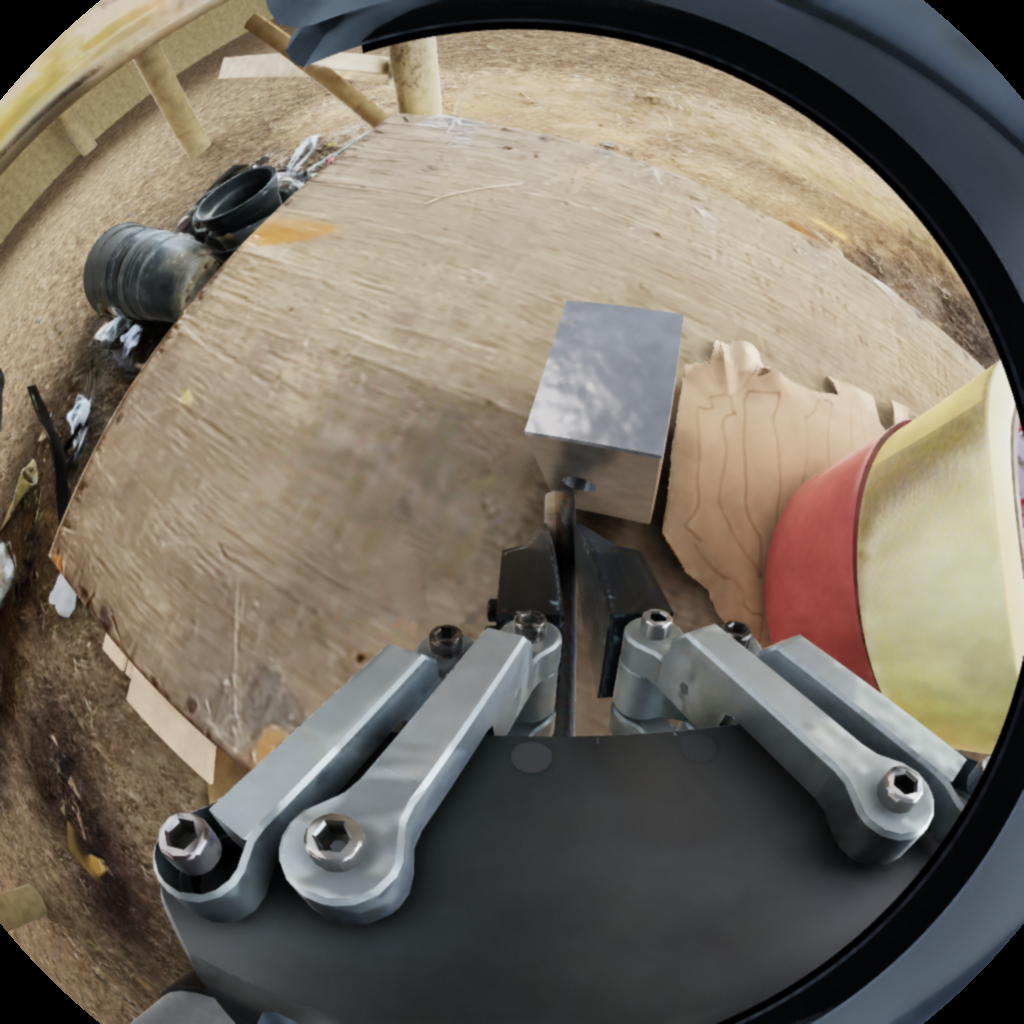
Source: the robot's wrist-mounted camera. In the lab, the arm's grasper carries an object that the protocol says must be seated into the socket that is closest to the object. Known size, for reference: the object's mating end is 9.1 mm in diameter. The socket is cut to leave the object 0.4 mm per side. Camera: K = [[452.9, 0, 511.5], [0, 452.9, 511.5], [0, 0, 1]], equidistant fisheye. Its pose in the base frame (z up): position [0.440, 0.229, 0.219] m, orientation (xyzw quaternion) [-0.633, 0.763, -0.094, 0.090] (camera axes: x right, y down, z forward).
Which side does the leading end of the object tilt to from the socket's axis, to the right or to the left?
left
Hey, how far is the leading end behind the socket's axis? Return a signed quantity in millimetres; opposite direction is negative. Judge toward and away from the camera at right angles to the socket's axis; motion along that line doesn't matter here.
9
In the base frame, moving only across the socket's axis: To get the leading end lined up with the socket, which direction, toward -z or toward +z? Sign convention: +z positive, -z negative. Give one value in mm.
9
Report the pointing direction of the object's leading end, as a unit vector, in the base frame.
[0.98, -0.20, 0.00]
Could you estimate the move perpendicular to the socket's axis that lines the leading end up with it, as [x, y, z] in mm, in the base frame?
[-2.2, -4.3, 9.1]
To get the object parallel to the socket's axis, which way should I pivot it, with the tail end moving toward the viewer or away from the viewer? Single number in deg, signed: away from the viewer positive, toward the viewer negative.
0
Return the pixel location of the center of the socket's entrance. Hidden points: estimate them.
[579, 484]
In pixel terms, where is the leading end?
[559, 491]
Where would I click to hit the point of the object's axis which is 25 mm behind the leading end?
[560, 574]
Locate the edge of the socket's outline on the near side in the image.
[581, 478]
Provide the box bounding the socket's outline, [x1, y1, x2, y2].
[562, 476, 596, 491]
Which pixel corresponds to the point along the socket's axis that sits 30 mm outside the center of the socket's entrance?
[551, 586]
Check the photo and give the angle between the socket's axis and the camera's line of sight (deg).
70°
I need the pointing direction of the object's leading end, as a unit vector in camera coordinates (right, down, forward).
[0.02, -0.97, 0.26]
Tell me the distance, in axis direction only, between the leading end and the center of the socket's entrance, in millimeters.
1 mm
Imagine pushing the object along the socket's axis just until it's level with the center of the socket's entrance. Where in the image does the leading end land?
[560, 489]
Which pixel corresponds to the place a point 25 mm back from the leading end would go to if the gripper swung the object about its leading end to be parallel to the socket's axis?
[537, 571]
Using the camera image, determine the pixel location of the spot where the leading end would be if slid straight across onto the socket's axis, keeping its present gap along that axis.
[578, 486]
